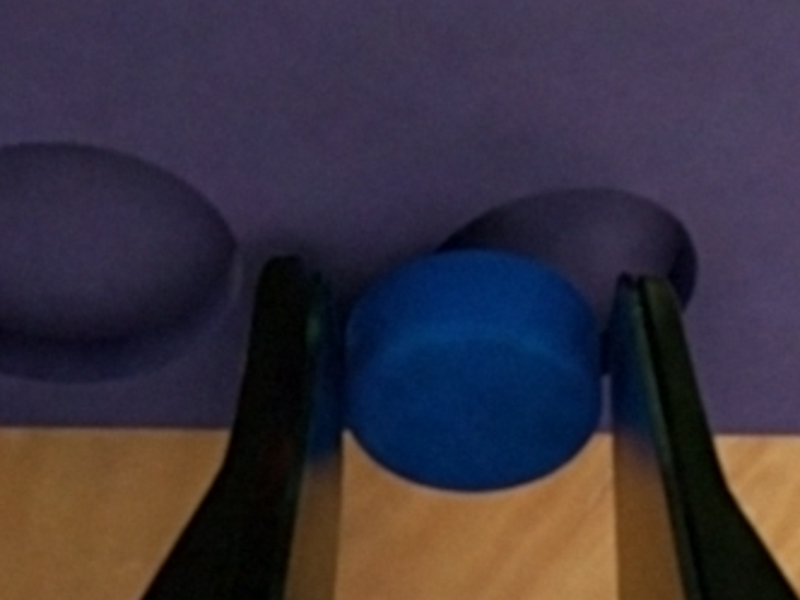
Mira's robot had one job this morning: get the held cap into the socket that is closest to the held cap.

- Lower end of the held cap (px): (473, 344)
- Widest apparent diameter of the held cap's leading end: 252 px
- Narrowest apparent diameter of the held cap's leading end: 176 px
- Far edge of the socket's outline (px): (573, 386)
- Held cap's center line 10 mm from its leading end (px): (473, 406)
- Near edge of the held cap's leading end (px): (447, 251)
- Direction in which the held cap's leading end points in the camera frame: [-0.03, -0.69, 0.73]
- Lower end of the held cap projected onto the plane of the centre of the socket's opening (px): (468, 323)
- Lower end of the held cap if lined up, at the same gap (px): (560, 319)
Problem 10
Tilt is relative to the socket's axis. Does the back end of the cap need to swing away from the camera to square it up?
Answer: Yes
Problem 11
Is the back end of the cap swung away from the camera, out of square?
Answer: No
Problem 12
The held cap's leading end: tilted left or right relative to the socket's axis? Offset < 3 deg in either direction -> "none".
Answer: Right
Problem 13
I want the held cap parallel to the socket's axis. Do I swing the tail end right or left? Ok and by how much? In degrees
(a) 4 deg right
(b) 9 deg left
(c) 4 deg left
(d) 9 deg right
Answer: d
